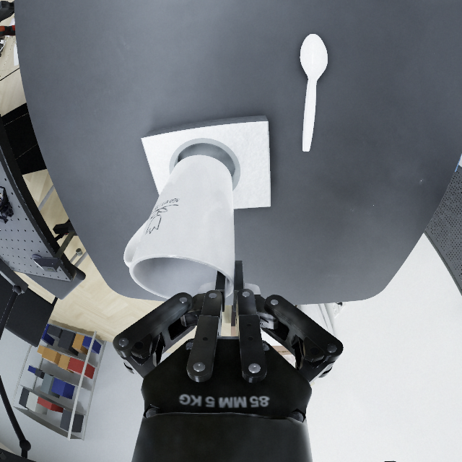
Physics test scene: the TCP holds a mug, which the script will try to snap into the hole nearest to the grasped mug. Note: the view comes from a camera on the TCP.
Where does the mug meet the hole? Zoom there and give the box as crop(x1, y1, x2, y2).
crop(60, 60, 290, 290)
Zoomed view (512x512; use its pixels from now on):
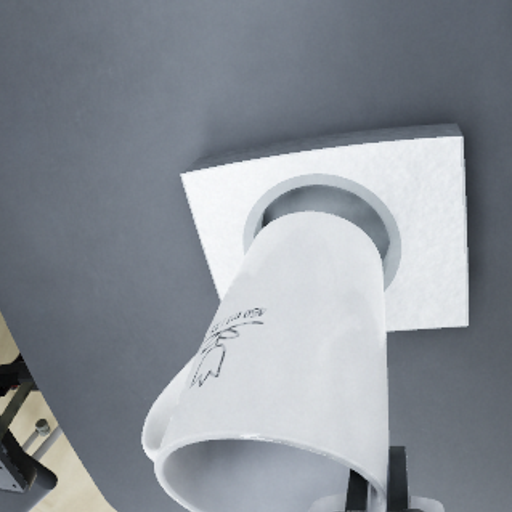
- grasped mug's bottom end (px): (315,266)
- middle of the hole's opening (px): (320,249)
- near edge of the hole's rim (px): (339,187)
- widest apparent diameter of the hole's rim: 137 px
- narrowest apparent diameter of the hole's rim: 120 px
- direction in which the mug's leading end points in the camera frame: [0.04, -0.78, 0.62]
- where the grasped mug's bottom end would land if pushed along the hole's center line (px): (318,255)

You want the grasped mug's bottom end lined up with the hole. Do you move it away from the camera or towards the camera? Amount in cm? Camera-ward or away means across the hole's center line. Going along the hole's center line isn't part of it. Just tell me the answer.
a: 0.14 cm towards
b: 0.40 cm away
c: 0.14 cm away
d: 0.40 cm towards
d

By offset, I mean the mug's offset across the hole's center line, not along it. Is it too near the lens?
No

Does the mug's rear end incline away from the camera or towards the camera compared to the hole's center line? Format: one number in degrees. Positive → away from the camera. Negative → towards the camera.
+9

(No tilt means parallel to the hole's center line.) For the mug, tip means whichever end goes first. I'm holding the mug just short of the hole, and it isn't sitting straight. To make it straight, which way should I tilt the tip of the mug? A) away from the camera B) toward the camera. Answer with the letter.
A
